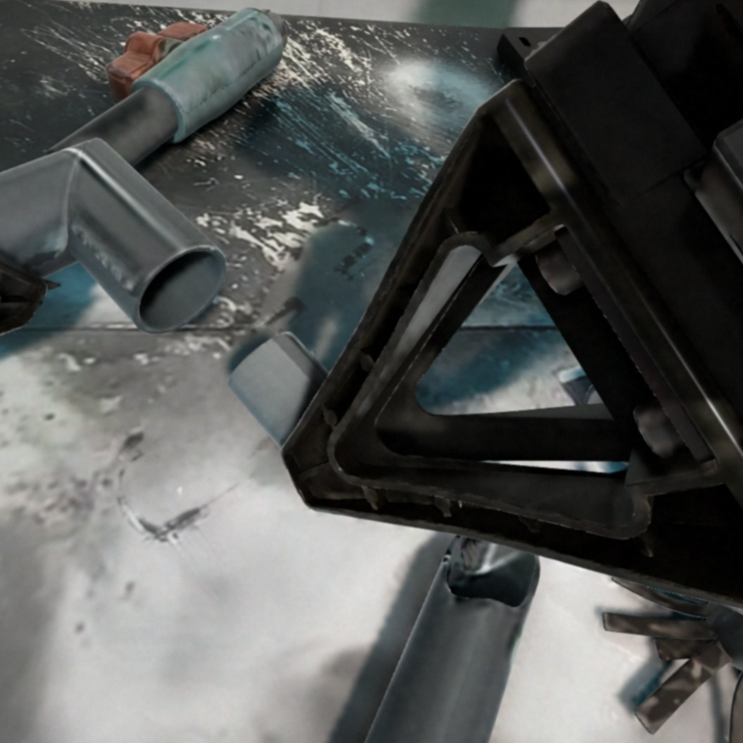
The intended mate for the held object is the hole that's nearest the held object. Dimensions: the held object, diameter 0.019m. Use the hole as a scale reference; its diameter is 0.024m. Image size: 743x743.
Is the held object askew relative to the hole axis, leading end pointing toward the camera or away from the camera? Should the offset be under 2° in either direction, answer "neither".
Toward
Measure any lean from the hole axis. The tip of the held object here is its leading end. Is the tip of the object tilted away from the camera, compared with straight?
No
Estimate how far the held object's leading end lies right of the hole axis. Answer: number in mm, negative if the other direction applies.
2
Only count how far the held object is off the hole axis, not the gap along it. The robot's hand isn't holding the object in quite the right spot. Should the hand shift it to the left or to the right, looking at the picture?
It should shift it to the left.
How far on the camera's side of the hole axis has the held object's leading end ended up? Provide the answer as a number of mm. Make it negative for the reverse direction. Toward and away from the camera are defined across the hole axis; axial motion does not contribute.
1
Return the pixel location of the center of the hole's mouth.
[182, 291]
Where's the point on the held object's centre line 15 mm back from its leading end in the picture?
[302, 407]
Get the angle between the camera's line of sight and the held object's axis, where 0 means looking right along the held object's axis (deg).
73°
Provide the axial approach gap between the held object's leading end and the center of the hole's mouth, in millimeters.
27 mm
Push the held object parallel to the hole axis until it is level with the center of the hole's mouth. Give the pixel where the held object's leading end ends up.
[187, 285]
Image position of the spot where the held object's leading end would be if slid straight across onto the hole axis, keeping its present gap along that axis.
[254, 365]
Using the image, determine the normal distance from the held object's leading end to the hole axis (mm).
2 mm
